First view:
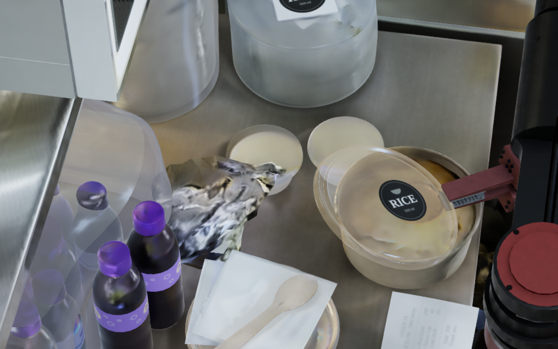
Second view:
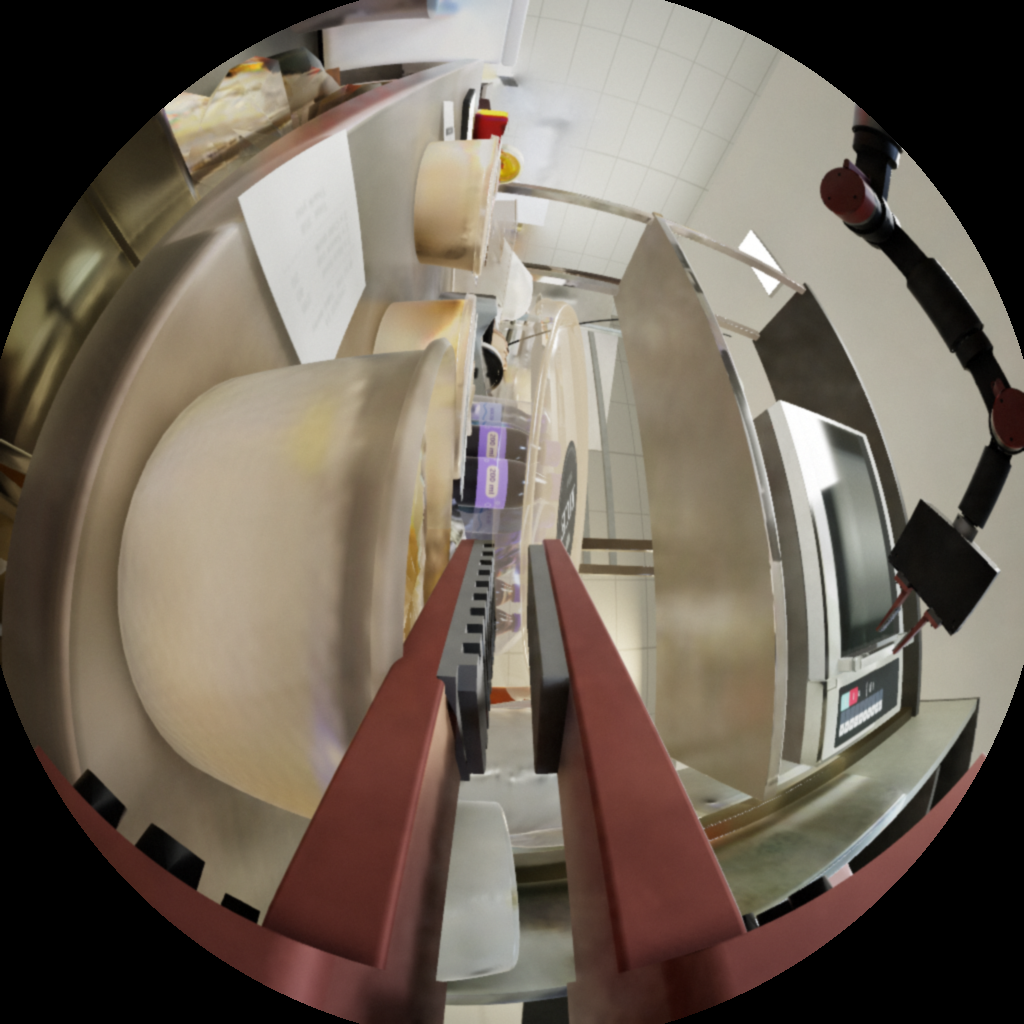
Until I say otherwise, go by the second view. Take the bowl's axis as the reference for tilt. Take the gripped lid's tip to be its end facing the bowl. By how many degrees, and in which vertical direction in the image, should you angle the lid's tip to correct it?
3° down
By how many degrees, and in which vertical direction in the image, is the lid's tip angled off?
3° up
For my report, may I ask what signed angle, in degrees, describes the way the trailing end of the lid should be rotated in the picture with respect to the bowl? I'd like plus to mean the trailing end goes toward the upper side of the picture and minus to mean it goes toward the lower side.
+3°
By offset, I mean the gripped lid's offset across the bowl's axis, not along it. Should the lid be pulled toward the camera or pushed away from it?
pulled
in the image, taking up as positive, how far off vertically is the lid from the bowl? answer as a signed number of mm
+35 mm
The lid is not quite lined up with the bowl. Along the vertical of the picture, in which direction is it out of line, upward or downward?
Upward
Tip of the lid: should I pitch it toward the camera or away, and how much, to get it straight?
Toward, 23°
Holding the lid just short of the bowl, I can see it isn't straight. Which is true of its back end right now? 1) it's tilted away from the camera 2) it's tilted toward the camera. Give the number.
2
